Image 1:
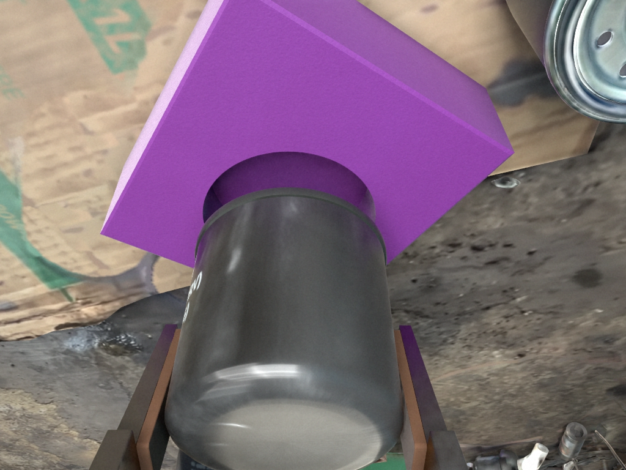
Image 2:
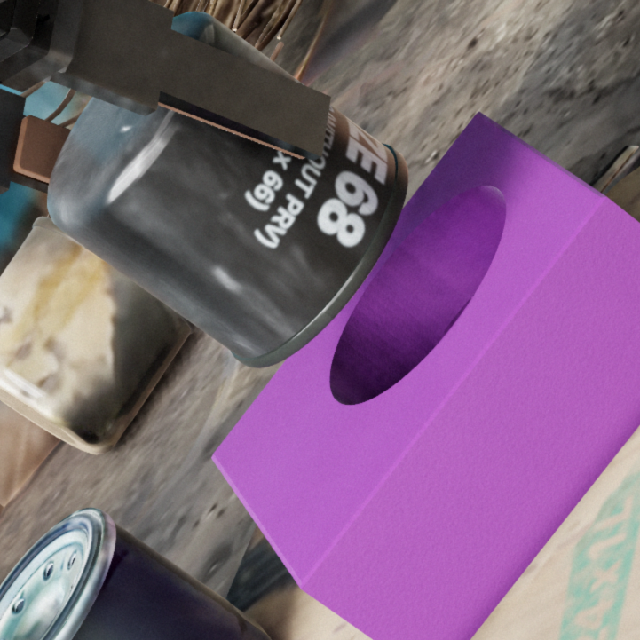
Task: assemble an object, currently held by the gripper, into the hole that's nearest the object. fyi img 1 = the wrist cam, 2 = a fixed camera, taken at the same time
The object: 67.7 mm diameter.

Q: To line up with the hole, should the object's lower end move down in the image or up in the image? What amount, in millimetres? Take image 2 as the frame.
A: Up, 7.3 mm
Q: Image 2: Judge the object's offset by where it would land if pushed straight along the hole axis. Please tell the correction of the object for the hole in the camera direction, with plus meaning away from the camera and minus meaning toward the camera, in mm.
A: +3.0 mm
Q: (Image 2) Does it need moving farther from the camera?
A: Yes.
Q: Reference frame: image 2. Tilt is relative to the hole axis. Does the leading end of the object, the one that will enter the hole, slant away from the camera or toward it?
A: away
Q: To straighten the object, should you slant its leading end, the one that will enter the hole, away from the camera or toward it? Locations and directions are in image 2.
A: toward
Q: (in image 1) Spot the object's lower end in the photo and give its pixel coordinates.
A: (291,256)
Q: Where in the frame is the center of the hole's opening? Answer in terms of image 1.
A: (289,220)
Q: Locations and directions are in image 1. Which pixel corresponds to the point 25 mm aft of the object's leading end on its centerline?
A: (289,312)
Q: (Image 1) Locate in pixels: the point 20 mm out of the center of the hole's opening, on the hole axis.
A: (289,257)
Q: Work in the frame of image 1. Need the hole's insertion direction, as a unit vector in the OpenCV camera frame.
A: [-0.02, -0.72, 0.69]
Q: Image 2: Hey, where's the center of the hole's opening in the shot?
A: (416,294)
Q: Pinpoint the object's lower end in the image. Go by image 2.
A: (326,262)
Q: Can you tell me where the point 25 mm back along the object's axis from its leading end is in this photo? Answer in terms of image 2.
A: (252,207)
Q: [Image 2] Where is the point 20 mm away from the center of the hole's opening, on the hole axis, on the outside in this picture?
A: (358,250)
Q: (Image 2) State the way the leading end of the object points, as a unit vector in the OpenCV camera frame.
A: [0.76, 0.54, 0.37]
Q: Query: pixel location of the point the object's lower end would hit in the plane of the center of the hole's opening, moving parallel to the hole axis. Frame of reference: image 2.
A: (402,319)
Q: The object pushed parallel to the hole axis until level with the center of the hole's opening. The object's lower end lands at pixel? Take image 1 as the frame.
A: (292,206)
